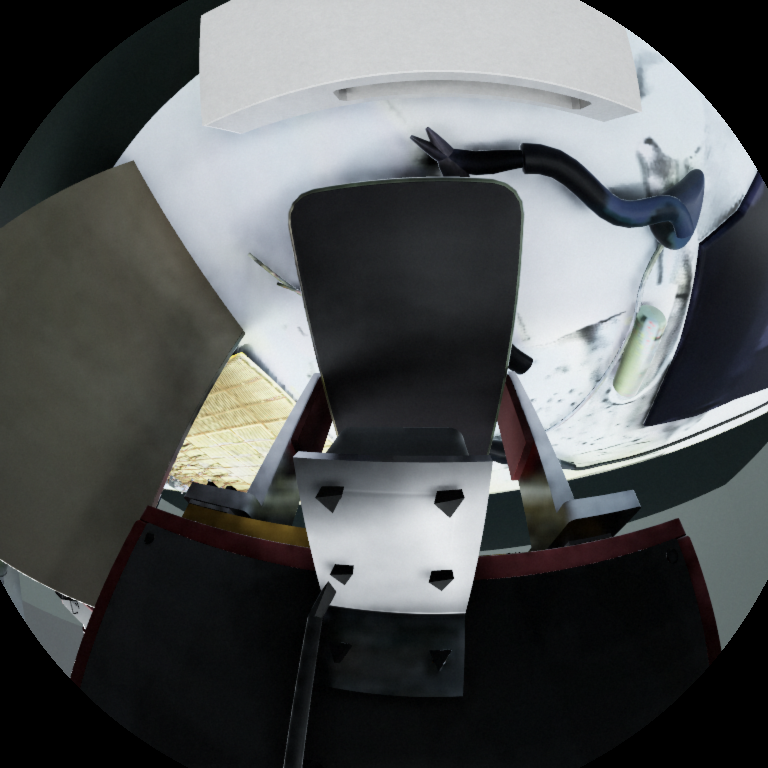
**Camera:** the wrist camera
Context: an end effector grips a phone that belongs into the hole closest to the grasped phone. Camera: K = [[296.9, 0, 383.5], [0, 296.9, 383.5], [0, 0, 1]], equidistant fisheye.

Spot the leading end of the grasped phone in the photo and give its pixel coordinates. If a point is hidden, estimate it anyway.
(401, 178)
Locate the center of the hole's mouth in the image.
(467, 87)
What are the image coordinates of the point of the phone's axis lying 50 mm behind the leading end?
(410, 313)
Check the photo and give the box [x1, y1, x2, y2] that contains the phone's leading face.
[299, 176, 506, 191]
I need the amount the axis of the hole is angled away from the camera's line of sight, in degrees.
68 deg
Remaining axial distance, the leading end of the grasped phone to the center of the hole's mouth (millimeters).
31.4 mm
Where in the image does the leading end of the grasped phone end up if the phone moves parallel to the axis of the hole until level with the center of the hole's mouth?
(393, 94)
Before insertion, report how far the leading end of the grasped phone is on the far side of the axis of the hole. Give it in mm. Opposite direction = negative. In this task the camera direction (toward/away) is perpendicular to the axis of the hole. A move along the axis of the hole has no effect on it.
3.6
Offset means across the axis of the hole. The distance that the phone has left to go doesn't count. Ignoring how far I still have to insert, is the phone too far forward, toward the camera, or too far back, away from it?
It's too far back.
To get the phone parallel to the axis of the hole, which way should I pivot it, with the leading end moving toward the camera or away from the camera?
away
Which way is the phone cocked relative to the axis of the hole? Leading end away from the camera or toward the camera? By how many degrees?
toward, 3 deg
